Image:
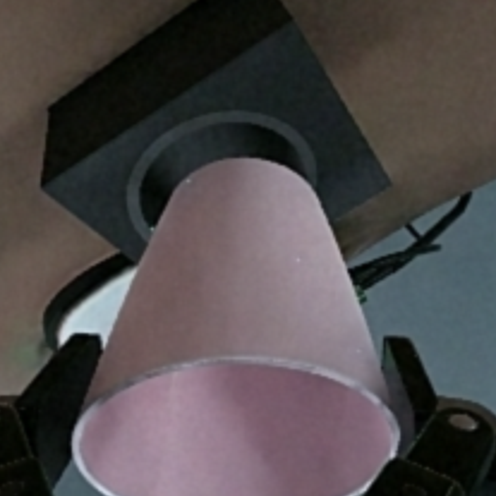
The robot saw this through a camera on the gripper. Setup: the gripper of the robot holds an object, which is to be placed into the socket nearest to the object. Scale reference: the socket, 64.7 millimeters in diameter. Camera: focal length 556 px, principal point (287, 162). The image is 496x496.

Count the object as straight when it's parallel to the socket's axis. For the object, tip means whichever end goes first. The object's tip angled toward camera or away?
away
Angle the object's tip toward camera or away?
toward
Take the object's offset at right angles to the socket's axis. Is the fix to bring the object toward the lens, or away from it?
Away from the lens, 3.0 mm.
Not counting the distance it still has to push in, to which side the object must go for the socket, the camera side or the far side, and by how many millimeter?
To the far side, 3.0 mm.
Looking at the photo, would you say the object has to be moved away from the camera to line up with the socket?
Yes
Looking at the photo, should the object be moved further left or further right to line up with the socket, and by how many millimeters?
Further left, 4.4 mm
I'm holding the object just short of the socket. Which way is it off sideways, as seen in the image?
Right.
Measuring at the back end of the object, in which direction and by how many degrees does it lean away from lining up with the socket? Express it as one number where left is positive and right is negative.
+12.5°
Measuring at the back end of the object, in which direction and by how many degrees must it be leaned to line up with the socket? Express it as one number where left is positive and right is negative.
-12.5°
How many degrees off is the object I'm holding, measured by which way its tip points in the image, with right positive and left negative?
12.5°
